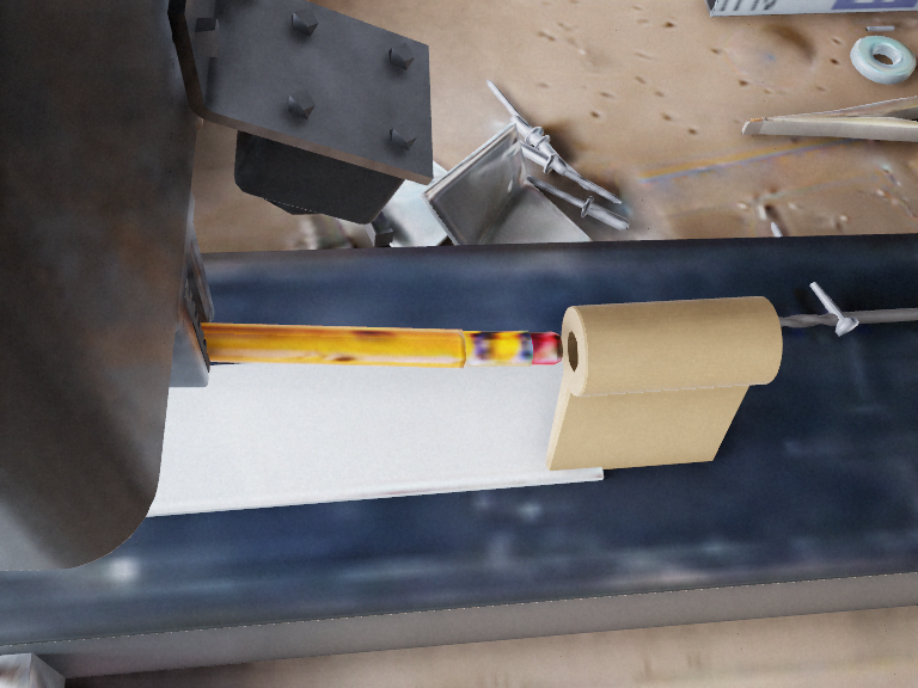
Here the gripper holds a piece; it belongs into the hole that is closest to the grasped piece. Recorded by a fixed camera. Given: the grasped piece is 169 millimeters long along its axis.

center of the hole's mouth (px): (572, 351)
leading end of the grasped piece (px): (560, 348)
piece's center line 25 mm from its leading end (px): (452, 347)
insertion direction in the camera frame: [0.99, -0.06, 0.15]
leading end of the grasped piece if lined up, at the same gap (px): (560, 352)
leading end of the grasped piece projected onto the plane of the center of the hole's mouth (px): (572, 348)

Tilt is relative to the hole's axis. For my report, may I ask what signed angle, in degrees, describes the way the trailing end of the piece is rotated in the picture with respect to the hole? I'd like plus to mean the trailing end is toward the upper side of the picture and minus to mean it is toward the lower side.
+4°

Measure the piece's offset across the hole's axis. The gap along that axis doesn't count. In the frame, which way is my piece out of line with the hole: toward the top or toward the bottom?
top

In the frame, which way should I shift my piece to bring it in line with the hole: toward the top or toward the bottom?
bottom

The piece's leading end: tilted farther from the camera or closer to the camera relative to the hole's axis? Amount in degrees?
0°

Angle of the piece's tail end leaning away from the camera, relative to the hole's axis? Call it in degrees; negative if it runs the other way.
0
